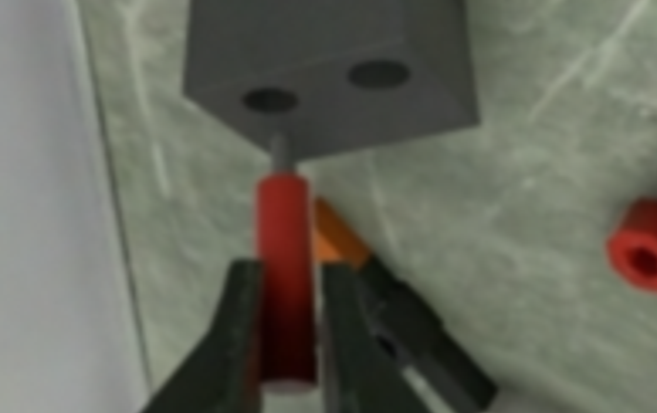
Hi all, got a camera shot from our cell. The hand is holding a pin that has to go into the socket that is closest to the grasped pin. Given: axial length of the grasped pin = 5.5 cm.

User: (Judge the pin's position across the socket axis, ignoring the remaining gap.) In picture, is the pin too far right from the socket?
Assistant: Yes
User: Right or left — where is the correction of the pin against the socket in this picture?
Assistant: Left
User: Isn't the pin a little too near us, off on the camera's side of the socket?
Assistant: Yes
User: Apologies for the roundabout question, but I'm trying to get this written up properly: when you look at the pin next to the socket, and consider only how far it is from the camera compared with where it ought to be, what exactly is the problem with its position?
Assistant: It's too close to the camera
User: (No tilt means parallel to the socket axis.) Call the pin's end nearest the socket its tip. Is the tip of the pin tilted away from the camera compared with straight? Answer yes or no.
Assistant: yes
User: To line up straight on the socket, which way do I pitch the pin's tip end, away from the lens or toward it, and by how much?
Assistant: Toward the lens, 3.9°
